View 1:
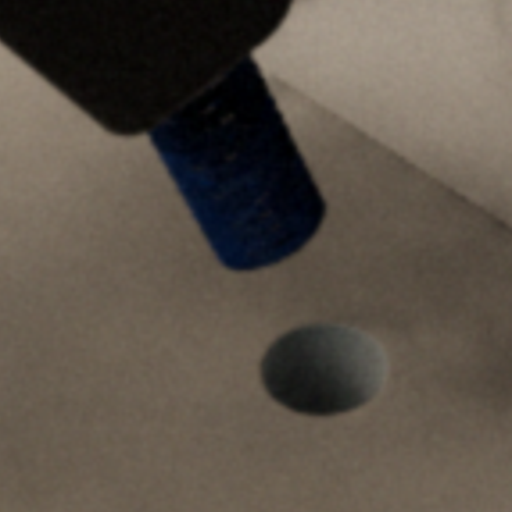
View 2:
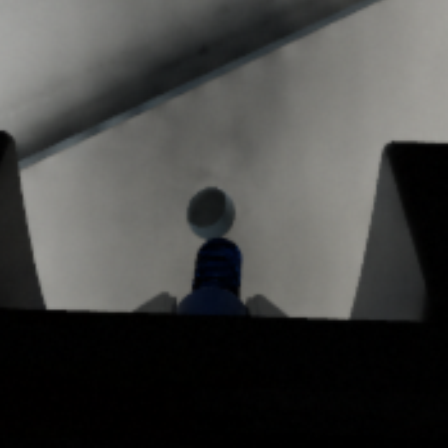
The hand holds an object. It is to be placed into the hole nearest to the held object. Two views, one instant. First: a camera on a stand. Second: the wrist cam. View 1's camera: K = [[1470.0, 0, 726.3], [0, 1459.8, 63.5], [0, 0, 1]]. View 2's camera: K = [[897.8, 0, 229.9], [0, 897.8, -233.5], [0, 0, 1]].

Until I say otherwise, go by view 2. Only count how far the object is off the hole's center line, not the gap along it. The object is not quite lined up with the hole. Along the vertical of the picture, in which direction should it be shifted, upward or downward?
Upward
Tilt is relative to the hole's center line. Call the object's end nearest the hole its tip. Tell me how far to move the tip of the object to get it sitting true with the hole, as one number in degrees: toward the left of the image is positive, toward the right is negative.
12°
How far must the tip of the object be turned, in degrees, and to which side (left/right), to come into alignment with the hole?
12 degrees, left
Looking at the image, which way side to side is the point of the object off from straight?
Right
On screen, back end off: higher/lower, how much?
Lower, 20°
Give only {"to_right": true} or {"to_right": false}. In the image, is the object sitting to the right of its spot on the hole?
{"to_right": false}
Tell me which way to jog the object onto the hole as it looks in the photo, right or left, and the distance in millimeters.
Right, 0.7 millimeters
